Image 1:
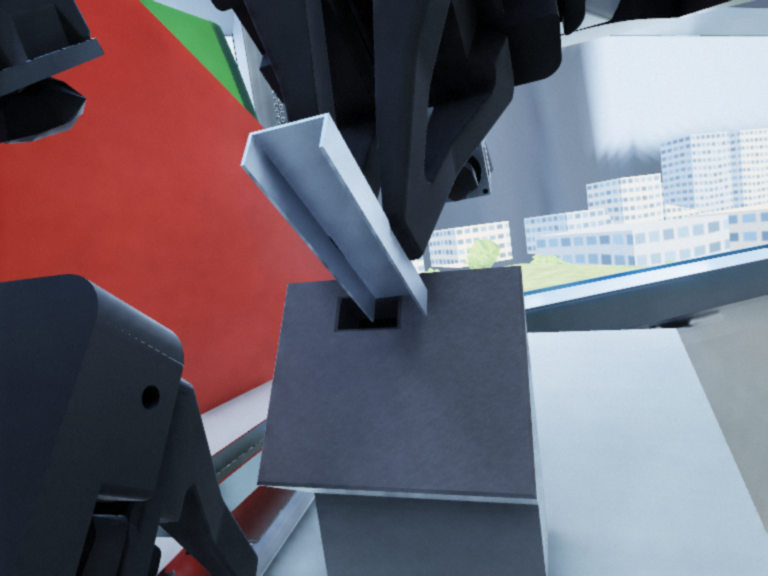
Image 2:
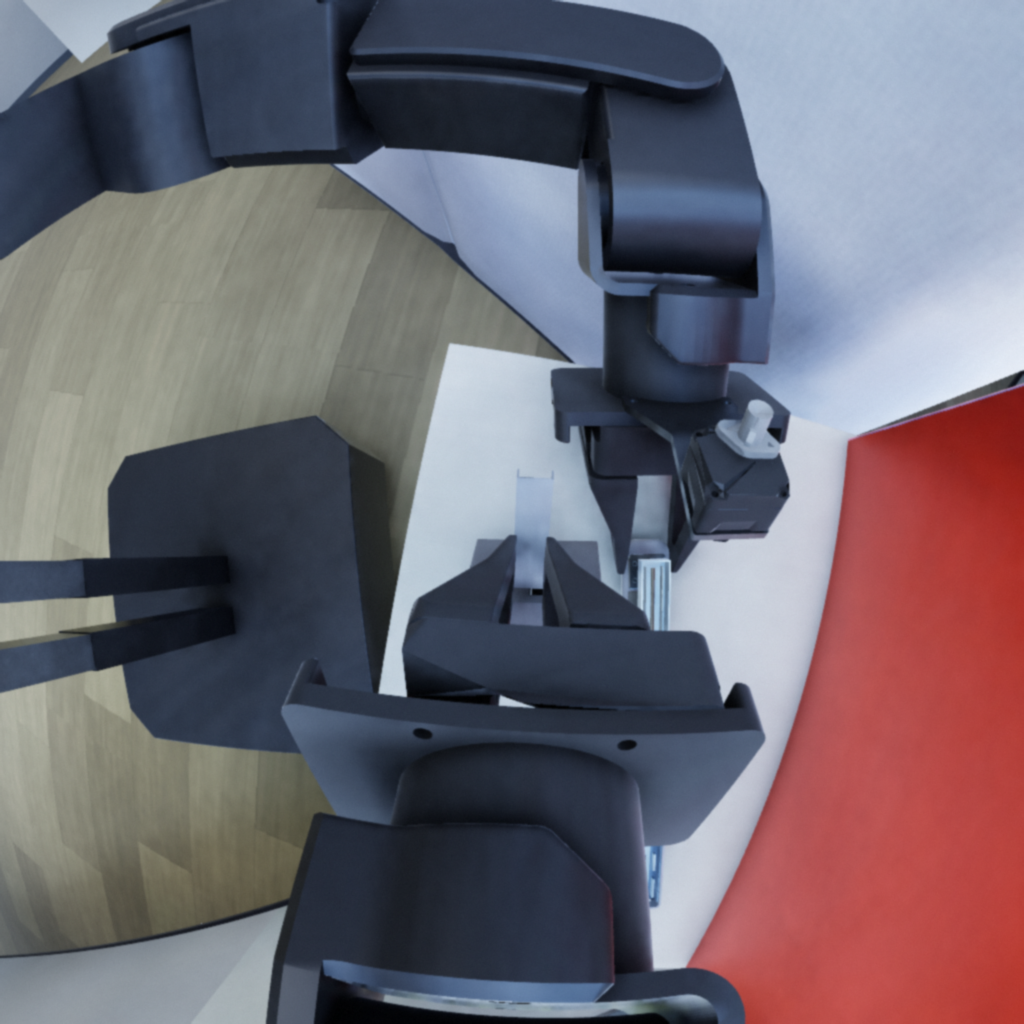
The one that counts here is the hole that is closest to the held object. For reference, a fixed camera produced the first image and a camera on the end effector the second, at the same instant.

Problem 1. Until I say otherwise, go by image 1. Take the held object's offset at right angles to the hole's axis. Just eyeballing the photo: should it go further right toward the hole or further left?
It should go further left.

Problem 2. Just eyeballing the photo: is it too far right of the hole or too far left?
It's too far right.

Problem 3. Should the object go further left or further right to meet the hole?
left

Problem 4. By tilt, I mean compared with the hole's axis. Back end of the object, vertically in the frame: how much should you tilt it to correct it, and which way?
5°, down

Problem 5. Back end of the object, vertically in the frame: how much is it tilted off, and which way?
5°, up

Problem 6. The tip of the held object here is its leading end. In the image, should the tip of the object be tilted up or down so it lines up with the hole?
up

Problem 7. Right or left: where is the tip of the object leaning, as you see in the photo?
right

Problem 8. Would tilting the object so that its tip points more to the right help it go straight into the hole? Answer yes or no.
no
